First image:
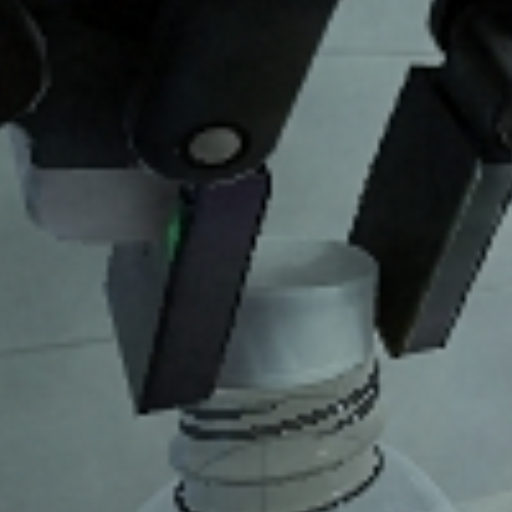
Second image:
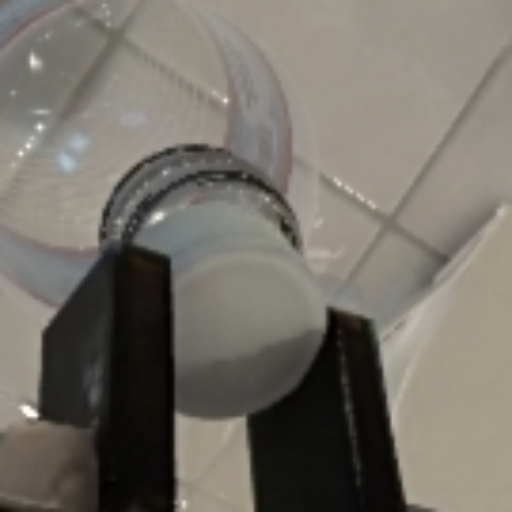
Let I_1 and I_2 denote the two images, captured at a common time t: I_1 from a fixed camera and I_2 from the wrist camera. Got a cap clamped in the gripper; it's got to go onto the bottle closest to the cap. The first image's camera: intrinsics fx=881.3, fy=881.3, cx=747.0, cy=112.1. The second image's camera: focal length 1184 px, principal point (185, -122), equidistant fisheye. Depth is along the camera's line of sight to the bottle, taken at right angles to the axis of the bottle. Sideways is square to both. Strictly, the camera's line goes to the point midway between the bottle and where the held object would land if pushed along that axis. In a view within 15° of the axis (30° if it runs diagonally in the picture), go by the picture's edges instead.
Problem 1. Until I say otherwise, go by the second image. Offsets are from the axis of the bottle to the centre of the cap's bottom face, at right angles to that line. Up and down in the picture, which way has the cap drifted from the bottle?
Down
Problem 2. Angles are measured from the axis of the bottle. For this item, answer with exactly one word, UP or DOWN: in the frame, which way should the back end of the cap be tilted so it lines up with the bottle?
UP
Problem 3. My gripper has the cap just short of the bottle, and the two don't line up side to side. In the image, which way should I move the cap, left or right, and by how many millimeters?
Right, 3 mm
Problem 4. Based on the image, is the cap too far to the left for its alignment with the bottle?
Yes
